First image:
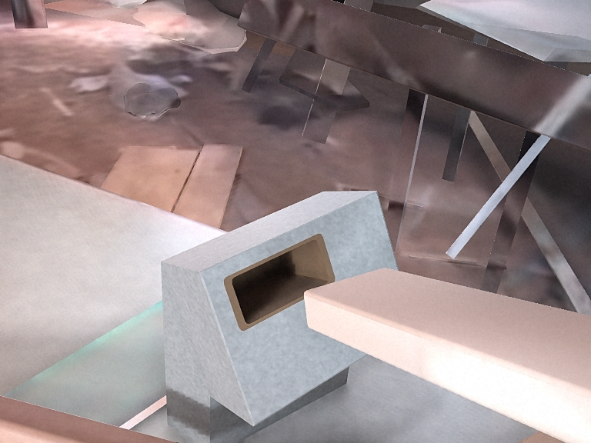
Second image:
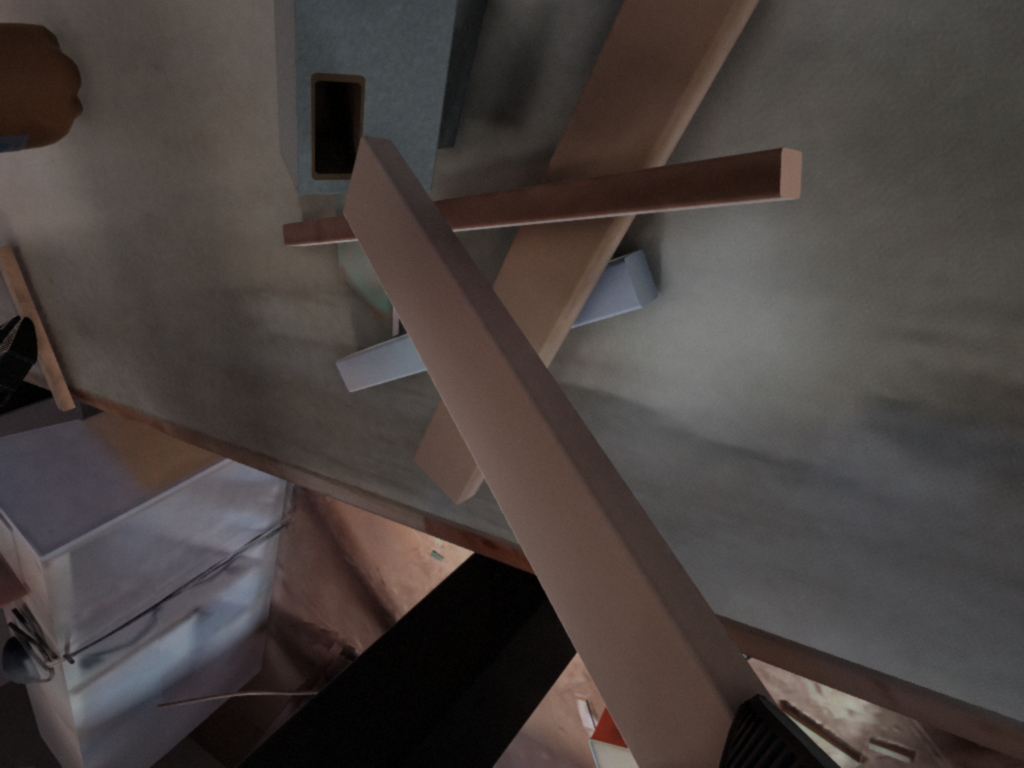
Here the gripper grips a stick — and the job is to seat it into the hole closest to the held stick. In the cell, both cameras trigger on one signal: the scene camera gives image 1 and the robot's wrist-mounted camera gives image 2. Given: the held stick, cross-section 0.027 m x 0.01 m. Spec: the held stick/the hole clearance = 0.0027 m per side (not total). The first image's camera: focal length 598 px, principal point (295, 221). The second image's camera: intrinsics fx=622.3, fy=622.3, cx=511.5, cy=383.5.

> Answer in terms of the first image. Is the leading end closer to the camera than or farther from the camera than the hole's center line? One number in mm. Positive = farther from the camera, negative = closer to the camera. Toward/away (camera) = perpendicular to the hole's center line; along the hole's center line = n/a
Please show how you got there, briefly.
The first image: leading end at (349, 296), hole at (282, 280)
The second image: leading end at (366, 178), hole at (337, 130)
Let g be the gap along the axis, d the offset away from the first image's camera, and s the offset downward in the first image
s ≈ 0.2 mm
In the first image it looks 18.0 mm out along the axis: 0.52 g + 0.85 d = 18.0
In the second image it looks 15.8 mm out along the axis: 0.47 g - 0.36 d + 0.81 s = 15.8
Solving: g = 33.7 mm, d = 0.6 mm
So: 0.6
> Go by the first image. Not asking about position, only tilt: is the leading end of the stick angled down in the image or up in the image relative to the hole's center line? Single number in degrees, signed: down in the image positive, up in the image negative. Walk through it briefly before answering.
Leading end at (349, 296)
50 mm back along its center line: (501, 346)
If it were straight, that would be at (506, 334)
The difference has a component of 13.1 px down in the image
At about 5.27 px/mm, that's 13.1 / 5.27 = 2.5 mm
Its rear end leans asin(2.5 / 50) = 3° that way, so its leading end points up in the image
So: -3
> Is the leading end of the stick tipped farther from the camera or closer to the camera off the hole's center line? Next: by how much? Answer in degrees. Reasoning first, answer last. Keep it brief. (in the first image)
If it were straight, the stick would be seen about 38° from end-on
It's seen about 37° from end-on
Its rear end leans 38 - 37 = 1° closer to the camera, so its leading end points farther from the camera
So: farther, 1 degree
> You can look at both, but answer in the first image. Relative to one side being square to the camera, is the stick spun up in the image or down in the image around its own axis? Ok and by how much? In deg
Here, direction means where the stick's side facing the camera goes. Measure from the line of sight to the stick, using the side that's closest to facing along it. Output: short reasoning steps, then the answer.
Across its leading end, its midline runs from (347, 278) to (351, 314)
Square to the camera, that would run from (354, 278) to (343, 315)
So it's rolled about 29° down in the image
So: down, 29 degrees
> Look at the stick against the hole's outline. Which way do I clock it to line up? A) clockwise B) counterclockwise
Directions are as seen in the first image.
B
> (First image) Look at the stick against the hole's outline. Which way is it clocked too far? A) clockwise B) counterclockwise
A
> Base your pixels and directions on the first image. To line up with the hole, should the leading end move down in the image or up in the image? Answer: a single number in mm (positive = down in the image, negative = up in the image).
-0.2
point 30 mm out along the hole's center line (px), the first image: (339, 293)
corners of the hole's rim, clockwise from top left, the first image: (230, 279), (316, 238), (329, 281), (246, 325)
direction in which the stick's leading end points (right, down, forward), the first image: [-0.51, -0.08, 0.86]
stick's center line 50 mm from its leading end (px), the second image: (425, 276)
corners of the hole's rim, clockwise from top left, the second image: (314, 80), (361, 83), (357, 173), (314, 173)
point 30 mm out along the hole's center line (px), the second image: (362, 172)
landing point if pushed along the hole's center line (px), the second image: (338, 129)
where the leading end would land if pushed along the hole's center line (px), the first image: (283, 281)
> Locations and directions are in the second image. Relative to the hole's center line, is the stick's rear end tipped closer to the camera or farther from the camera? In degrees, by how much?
farther, 3 degrees
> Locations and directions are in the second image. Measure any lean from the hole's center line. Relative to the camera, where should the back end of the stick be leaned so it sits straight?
Toward the camera
